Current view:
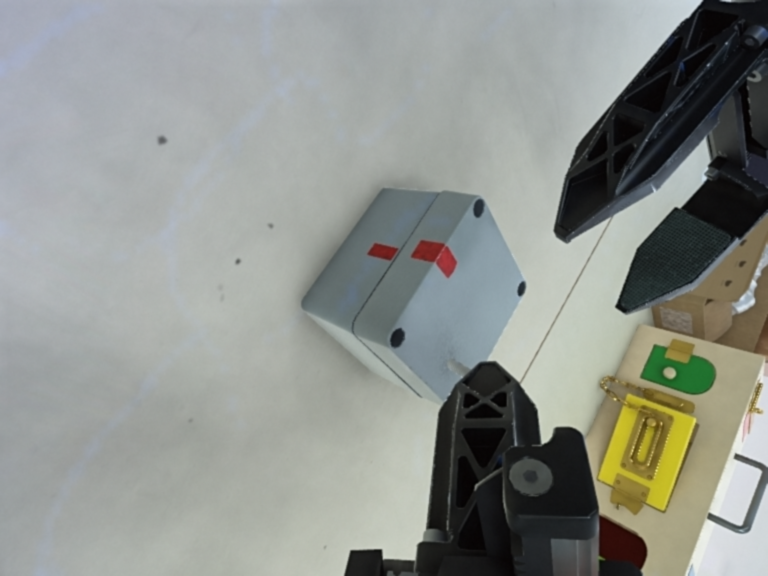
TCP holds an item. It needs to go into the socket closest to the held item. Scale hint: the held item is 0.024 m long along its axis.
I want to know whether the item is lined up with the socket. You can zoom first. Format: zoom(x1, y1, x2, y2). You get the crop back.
zoom(370, 290, 510, 430)
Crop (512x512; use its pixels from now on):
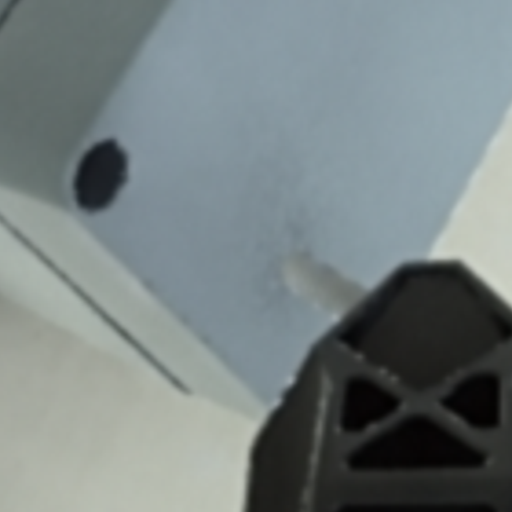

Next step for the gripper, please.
Tilt the item's tail end 8 degrees up in the image and 8 degrees away from the camera, pivoting on its leading end. Shift the item 9.6 mm towards the camera. Then guide it straight in.
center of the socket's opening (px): (102,176)
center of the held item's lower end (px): (294,266)
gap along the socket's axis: 20.5 mm
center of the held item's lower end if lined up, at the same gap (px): (249,237)
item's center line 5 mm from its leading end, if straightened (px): (333,283)
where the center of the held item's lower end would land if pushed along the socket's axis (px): (149,206)
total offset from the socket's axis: 9.7 mm
